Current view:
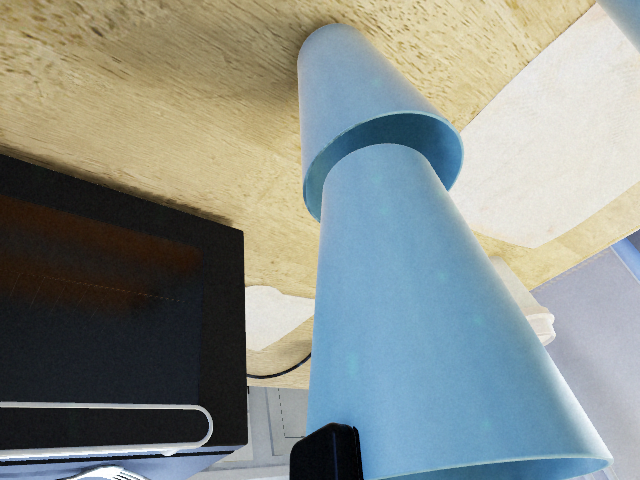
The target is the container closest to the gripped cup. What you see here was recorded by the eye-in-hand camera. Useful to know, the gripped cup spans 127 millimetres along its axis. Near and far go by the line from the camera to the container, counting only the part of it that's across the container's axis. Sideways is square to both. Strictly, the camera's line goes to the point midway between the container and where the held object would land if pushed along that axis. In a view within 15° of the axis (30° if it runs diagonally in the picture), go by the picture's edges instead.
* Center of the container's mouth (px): (384, 182)
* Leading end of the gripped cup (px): (376, 184)
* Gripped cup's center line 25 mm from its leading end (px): (386, 224)
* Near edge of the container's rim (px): (361, 124)
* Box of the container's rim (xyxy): [305, 114, 461, 233]
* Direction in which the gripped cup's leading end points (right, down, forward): [-0.09, -0.79, 0.61]
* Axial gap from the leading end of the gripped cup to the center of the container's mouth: 13 mm
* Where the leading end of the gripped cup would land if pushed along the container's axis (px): (369, 165)
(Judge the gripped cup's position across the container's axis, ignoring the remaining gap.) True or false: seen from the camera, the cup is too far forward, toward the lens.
True
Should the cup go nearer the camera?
No
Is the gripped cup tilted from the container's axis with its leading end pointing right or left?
Right
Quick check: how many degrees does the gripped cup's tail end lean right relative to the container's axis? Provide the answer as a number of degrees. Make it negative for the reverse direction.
-6
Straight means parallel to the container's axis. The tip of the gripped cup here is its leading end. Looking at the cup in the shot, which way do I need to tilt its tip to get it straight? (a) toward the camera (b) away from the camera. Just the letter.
a
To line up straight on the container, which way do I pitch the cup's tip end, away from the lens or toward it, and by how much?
Toward the lens, 2°
